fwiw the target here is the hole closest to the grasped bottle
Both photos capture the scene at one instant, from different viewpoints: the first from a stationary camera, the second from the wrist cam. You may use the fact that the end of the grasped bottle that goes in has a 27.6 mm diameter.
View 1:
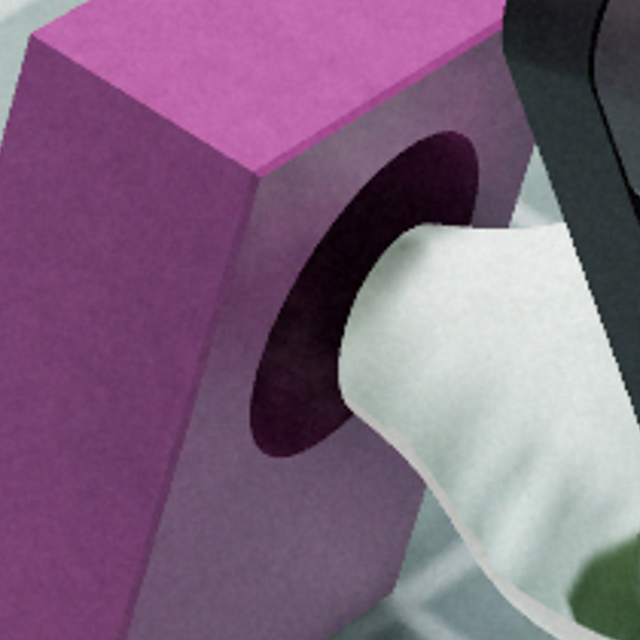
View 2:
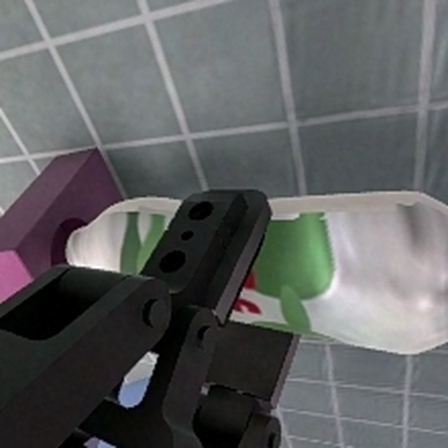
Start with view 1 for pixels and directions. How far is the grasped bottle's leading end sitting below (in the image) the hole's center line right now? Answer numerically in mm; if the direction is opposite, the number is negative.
0.4
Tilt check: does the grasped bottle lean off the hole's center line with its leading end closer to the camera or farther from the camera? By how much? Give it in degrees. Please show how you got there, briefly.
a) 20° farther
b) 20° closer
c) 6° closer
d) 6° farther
If it were straight, the grasped bottle would be seen about 70° from end-on
It's seen about 64° from end-on
Its back end leans 70 - 64 = 6° closer to the camera, so its leading end points farther from the camera
Final answer: d
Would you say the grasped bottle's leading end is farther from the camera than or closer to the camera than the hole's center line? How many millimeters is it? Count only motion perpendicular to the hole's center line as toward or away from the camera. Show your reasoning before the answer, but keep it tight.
View 1: leading end at (389, 316), hole at (365, 295)
View 2: leading end at (80, 250), hole at (77, 257)
Let g be the gap along the axis, d the offset away from view 1's camera, and s the offset downward in view 1
s ≈ 0.4 mm
In view 1 it looks 2.6 mm out along the axis: 0.94 g + 0.35 d = 2.6
In view 2 it looks -2.9 mm across the axis (down is positive): -1.0 d - 0.03 s = -2.9
Solving: g = 1.7 mm, d = 2.9 mm
Final answer: farther, 2.9 mm
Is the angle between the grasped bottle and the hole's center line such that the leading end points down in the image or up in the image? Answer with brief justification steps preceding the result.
Leading end at (389, 316)
20 mm back along its center line: (589, 401)
If it were straight, that would be at (581, 436)
The difference has a component of 33.9 px up in the image
At about 12.15 px/mm, that's 33.9 / 12.15 = 2.8 mm
Its back end leans asin(2.8 / 20) = 8° that way, so its leading end points down in the image
Final answer: down
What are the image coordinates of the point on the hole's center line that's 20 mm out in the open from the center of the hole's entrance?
(558, 416)
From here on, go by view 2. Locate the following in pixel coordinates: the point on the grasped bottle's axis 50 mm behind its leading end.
(193, 257)
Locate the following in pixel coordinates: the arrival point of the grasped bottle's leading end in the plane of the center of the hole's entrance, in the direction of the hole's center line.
(77, 250)
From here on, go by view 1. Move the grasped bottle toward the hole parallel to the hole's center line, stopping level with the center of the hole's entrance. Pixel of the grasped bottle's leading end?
(373, 306)
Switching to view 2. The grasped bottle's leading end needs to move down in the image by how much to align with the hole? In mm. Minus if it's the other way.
2.9
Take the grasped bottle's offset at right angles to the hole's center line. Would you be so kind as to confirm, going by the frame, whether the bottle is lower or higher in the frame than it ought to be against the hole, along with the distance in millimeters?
Higher, 2.9 mm
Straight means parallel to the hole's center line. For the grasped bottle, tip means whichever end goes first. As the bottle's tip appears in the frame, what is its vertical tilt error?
Tip tilted up
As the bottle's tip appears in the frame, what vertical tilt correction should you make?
Tip tilted down
